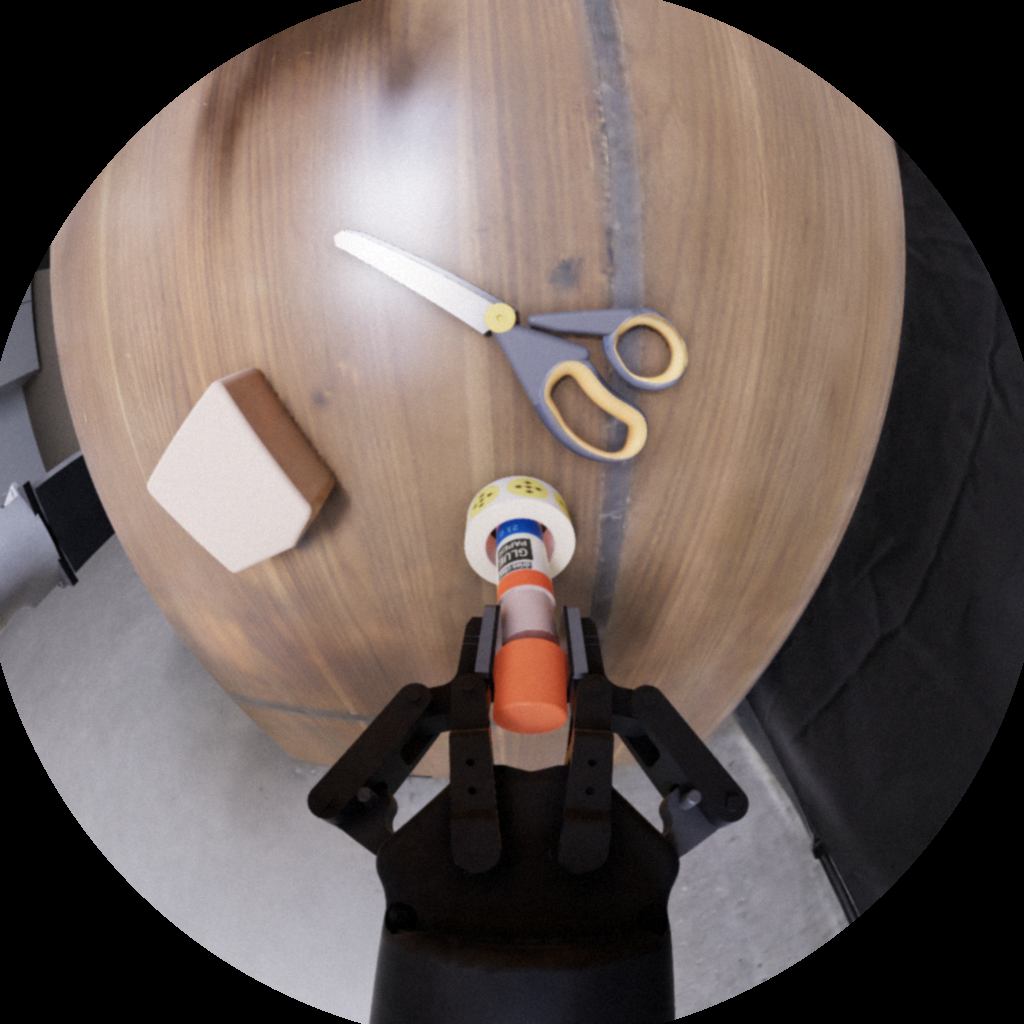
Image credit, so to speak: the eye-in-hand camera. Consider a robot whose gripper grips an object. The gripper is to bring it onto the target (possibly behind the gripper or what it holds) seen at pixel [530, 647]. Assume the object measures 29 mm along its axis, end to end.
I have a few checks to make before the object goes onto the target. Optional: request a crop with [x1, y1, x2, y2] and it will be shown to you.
[460, 620, 620, 780]
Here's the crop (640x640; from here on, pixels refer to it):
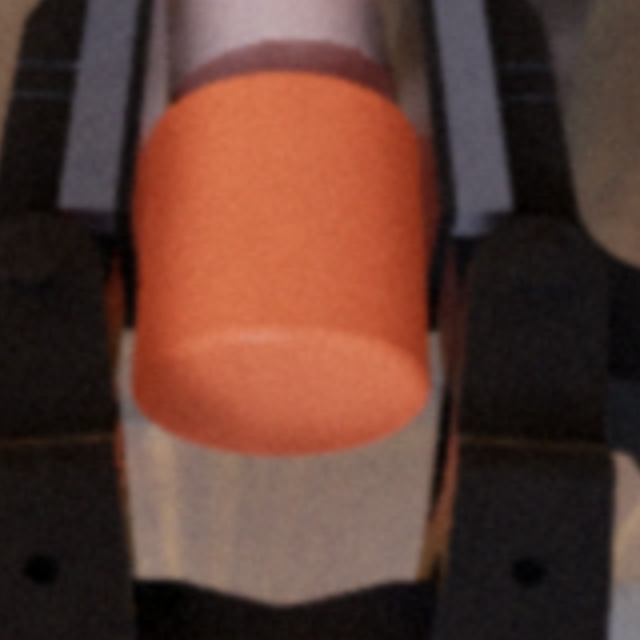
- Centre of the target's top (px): (283, 110)
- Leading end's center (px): (283, 152)
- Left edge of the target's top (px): (168, 120)
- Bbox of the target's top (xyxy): [167, 37, 396, 174]
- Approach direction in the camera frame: [-0.04, -0.52, 0.85]
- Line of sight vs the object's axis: 55°
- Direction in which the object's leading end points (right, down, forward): [0.04, -0.53, 0.85]
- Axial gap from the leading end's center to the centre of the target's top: 6.8 mm
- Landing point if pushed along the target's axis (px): (278, 100)
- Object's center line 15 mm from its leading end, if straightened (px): (295, 277)
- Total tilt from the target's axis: 5°
